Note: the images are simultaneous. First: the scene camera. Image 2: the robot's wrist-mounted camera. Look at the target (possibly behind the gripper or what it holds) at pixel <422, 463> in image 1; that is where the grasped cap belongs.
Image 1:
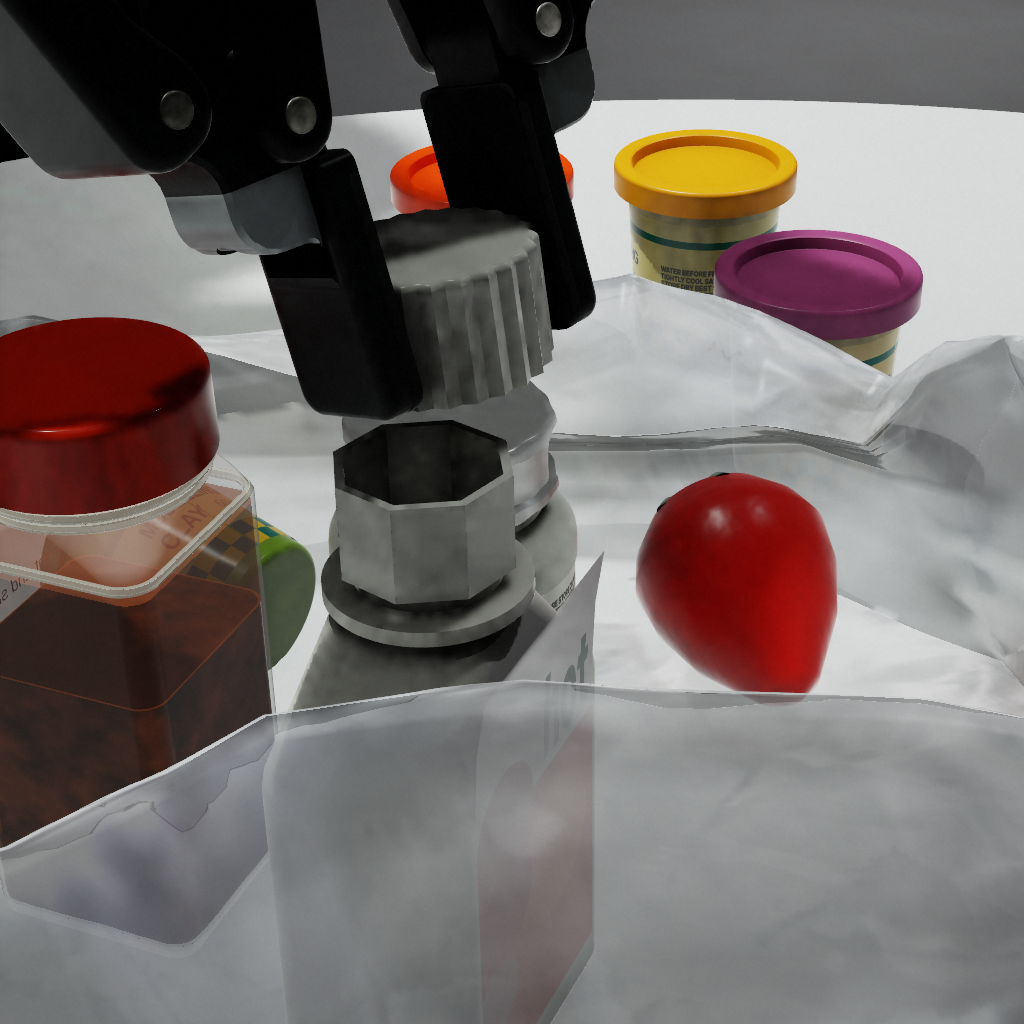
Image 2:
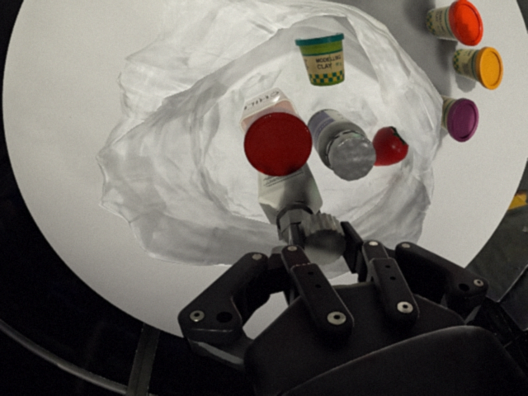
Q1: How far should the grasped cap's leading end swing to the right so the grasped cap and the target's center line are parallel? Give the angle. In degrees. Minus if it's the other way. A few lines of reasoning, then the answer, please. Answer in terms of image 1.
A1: Leading end at (444, 363)
10 mm back along its center line: (435, 301)
If it were straight, that would be at (442, 302)
The difference has a component of 6.6 px to the left
At about 6.78 px/mm, that's 6.6 / 6.78 = 1.0 mm
Its back end leans asin(1.0 / 10) = 6° that way, so its leading end points to the right
Final answer: -6

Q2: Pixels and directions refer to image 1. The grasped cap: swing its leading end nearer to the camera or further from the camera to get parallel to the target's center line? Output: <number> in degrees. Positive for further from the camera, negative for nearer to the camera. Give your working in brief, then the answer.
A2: Leading end at (444, 363)
10 mm back along its center line: (435, 301)
If it were straight, that would be at (442, 302)
The difference has a component of 1.3 px further from the camera
At about 2.85 px/mm, that's 1.3 / 2.85 = 0.5 mm
Its back end leans asin(0.5 / 10) = 3° that way, so its leading end points nearer to the camera
Final answer: 3

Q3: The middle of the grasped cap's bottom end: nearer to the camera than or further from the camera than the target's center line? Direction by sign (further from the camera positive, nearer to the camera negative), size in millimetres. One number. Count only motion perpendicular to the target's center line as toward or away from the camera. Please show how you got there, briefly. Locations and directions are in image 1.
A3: Image 1: leading end at (444, 363), target at (422, 463)
Image 2: leading end at (318, 232), target at (298, 235)
Let g be the gap along the axis, d the offset away from image 1's camera, and s the offset to the right in image 1
s ≈ 3.9 mm
In image 1 it looks 14.9 mm out along the axis: 0.87 g + 0.49 d = 14.9
In image 2 it looks 1.0 mm out along the axis: 0.68 g - 0.45 d + 0.58 s = 1.0
Solving: g = 8.4 mm, d = 15.5 mm
Final answer: 15.5
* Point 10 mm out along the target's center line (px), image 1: (420, 402)
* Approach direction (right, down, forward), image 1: [0.02, 0.86, 0.51]
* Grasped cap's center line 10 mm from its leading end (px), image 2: (321, 240)
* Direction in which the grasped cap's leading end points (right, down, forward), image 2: [0.02, -0.46, 0.89]
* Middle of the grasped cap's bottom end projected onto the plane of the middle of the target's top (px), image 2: (316, 224)
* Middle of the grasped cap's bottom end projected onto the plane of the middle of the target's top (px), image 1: (446, 412)
